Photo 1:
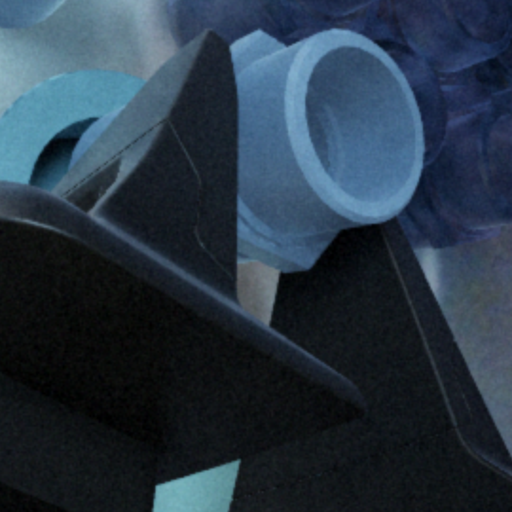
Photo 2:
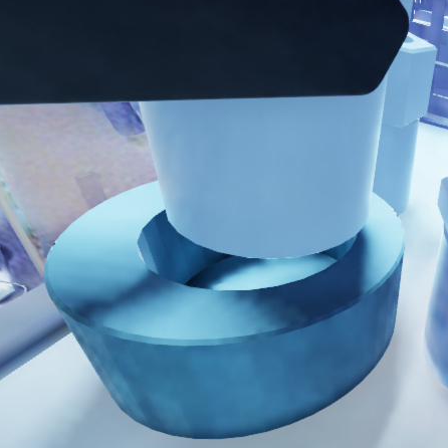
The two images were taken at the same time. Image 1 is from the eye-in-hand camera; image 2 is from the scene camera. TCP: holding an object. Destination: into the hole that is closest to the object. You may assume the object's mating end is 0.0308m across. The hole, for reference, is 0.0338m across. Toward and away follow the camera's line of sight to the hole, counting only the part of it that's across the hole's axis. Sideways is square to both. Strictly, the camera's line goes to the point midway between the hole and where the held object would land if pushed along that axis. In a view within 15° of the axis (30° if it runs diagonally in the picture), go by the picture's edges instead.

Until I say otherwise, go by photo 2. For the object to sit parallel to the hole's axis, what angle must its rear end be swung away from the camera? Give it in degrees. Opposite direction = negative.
4
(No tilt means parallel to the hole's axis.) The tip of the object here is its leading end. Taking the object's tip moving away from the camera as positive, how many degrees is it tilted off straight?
4°
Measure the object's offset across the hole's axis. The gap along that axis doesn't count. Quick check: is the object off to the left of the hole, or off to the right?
It's off to the right.
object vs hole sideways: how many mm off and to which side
3.3 mm, right
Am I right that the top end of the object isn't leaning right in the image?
No
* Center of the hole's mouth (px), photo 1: x=113, y=204
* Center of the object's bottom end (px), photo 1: x=141, y=191
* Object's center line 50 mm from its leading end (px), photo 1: x=333, y=132
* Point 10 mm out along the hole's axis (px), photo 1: x=136, y=196
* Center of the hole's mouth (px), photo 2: x=261, y=227
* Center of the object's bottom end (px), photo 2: x=280, y=205
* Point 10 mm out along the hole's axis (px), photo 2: x=255, y=180
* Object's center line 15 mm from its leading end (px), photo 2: x=277, y=128
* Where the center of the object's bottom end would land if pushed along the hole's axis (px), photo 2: x=282, y=229
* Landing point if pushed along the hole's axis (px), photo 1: x=128, y=196
